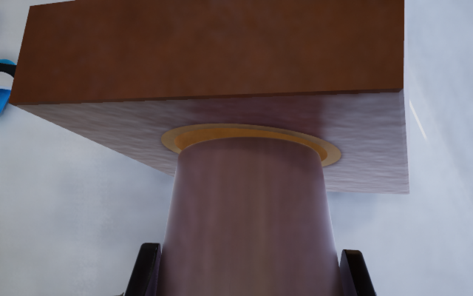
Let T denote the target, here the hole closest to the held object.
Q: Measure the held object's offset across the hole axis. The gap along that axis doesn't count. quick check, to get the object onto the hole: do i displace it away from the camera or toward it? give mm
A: away from the camera, 5.7 mm
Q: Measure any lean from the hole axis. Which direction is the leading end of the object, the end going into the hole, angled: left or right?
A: left
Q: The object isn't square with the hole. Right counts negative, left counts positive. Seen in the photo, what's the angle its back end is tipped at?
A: -5°
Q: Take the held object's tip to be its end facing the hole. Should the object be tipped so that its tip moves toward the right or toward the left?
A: Its tip should move toward the right.
